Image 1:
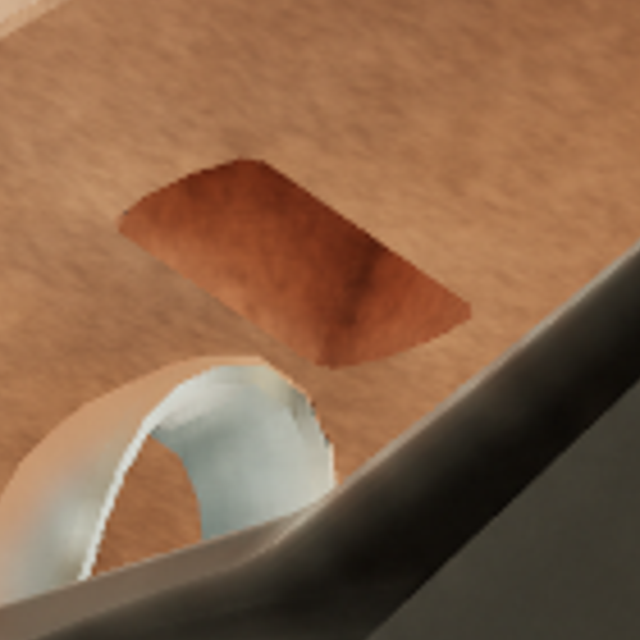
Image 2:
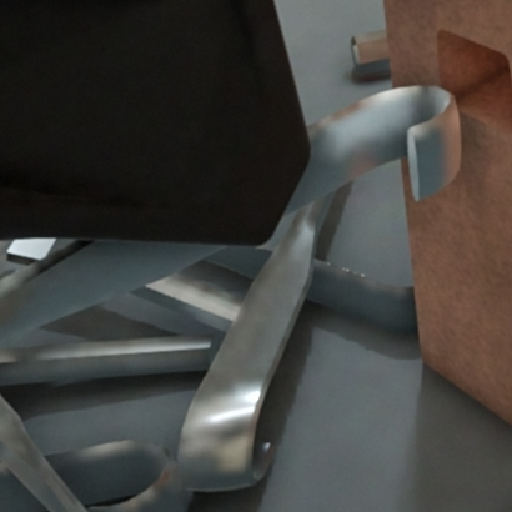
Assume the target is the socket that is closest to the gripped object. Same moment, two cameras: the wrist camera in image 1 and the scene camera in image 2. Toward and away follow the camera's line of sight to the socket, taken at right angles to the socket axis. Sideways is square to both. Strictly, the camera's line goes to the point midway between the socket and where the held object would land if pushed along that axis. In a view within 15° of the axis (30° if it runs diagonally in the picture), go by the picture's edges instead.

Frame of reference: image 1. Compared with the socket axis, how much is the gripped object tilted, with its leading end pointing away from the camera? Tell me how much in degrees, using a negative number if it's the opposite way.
3
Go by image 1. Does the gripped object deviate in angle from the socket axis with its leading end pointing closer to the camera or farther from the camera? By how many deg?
3 degrees farther
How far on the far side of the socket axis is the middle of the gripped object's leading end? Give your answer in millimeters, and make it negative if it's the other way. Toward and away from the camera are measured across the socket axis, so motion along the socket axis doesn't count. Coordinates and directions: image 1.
3
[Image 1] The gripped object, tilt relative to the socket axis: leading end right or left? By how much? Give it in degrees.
3 degrees right
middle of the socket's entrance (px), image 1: (291, 267)
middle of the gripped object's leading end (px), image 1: (229, 392)
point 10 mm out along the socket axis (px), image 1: (222, 447)
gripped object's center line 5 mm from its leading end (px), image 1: (191, 477)
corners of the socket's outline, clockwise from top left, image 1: (97, 218), (245, 147), (490, 318), (334, 377)
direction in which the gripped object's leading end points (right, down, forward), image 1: [0.36, -0.79, 0.50]
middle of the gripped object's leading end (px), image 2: (451, 121)
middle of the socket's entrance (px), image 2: (474, 80)
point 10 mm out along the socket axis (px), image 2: (418, 112)
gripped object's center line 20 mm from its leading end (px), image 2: (318, 187)
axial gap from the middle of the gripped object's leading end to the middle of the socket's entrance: 6 mm
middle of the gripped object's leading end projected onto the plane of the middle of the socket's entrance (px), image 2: (481, 104)
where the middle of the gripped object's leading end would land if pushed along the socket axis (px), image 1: (267, 295)
